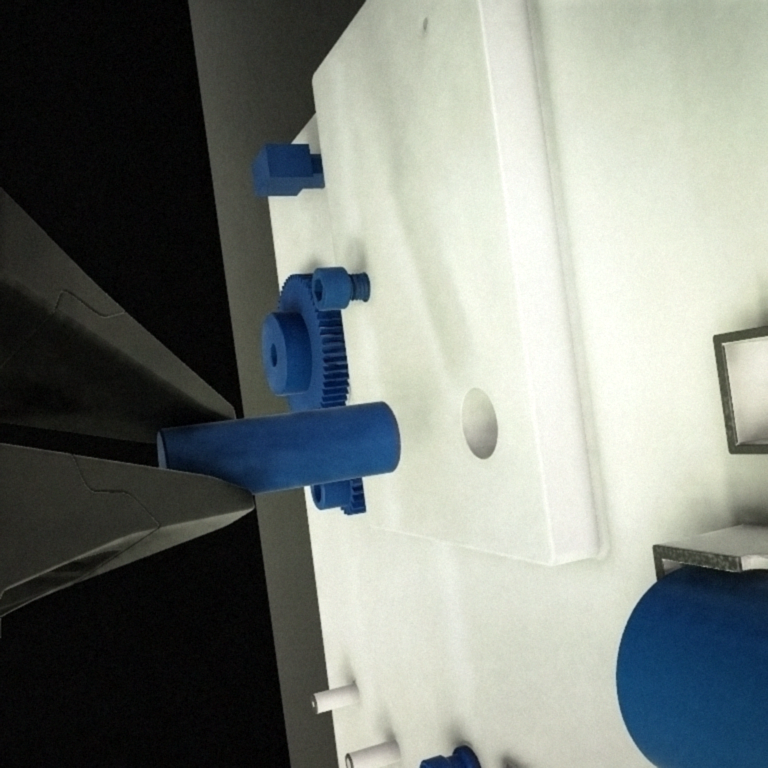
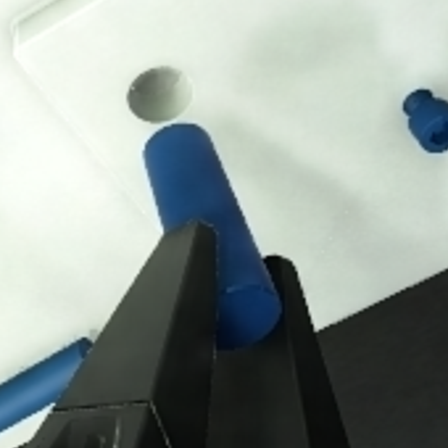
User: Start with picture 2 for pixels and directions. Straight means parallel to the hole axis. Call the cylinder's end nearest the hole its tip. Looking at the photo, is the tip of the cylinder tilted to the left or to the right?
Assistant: To the left.
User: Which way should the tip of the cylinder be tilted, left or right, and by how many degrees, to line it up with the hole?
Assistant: Right, 2 degrees
